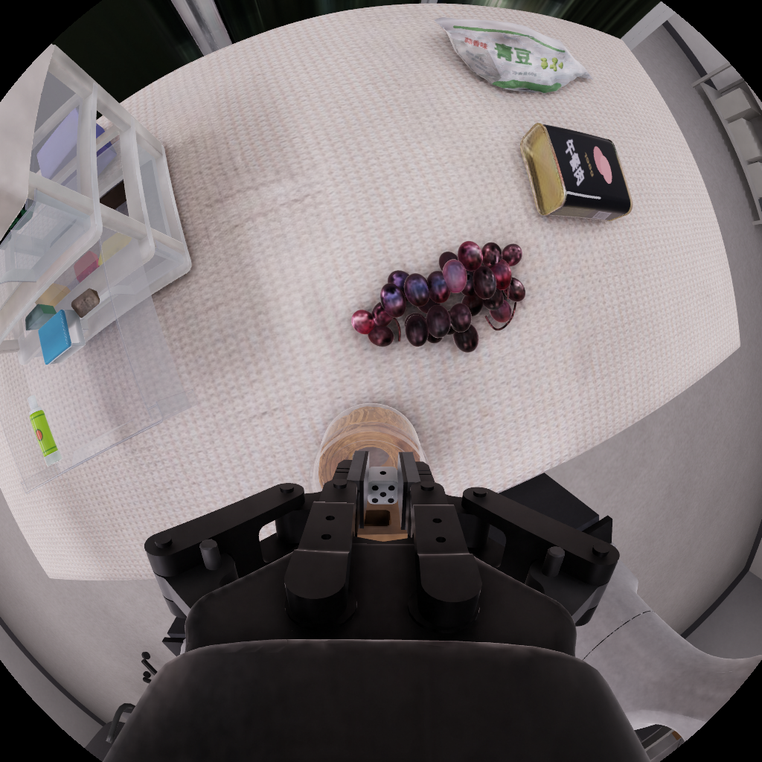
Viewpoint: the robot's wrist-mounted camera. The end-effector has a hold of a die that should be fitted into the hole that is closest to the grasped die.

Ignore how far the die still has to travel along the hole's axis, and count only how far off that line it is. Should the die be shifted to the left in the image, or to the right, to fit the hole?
It should be shifted to the left.

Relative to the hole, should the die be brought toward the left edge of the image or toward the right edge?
It should be brought toward the left edge.

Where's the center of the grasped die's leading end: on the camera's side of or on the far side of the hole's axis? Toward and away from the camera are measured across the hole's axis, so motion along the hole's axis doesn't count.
far side

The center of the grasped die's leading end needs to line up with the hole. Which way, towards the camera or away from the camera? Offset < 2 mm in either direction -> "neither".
towards

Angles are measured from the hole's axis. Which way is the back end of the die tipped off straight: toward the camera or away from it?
The back end is tipped toward the camera.

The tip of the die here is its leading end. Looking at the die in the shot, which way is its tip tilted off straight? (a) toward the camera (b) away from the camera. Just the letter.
b

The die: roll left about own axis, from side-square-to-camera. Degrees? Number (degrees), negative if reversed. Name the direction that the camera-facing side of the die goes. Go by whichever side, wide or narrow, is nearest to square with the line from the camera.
-2
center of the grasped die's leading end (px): (382, 497)
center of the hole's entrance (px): (375, 517)
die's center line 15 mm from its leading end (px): (383, 473)
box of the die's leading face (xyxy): [368, 488, 397, 505]
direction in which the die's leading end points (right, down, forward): [-0.02, 0.95, 0.31]
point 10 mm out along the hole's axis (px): (375, 501)
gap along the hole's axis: 10.2 mm
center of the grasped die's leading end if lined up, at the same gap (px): (375, 500)
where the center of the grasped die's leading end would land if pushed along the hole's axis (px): (382, 513)
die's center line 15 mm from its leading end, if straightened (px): (382, 470)
